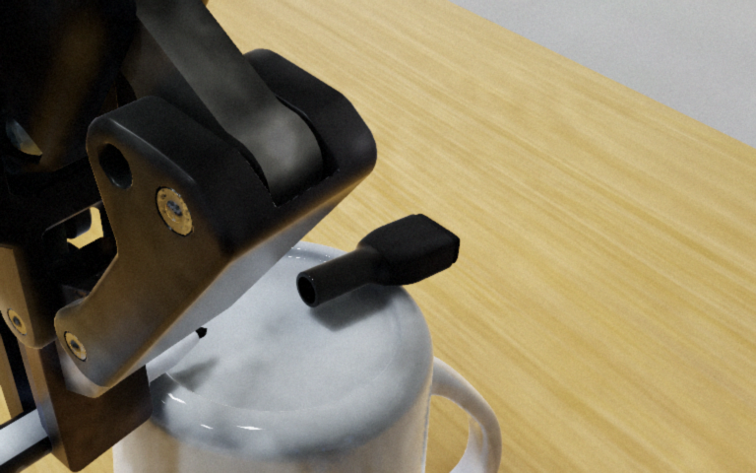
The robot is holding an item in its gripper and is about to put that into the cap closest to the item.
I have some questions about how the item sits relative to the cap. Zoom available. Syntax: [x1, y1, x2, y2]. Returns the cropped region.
[100, 230, 340, 470]
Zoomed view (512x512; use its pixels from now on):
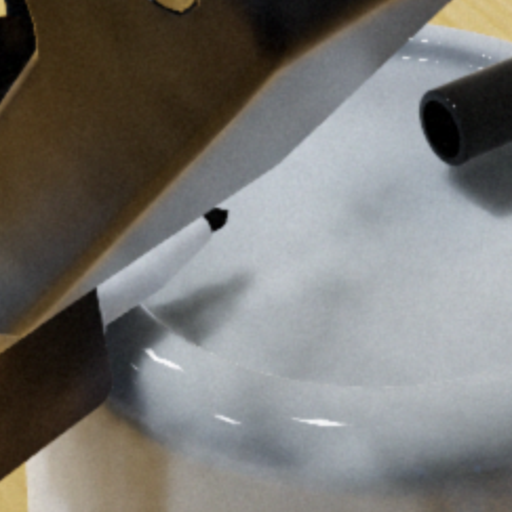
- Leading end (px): [228, 210]
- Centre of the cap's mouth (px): [441, 129]
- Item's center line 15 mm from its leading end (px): [122, 274]
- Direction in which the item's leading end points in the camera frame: [0.61, -0.38, 0.69]
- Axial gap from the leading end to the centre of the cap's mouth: 27.8 mm
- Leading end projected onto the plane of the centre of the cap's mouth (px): [430, 126]
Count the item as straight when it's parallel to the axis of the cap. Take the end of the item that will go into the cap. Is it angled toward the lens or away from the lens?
Away from the lens
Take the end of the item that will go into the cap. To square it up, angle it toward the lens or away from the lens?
Toward the lens
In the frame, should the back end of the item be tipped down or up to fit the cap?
up
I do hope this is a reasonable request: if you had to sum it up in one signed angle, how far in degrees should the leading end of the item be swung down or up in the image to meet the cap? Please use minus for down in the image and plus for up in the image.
-7°
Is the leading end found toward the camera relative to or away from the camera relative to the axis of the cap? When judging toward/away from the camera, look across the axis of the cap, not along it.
Away
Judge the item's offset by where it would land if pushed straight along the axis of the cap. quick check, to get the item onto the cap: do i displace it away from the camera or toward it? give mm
toward the camera, 2.2 mm
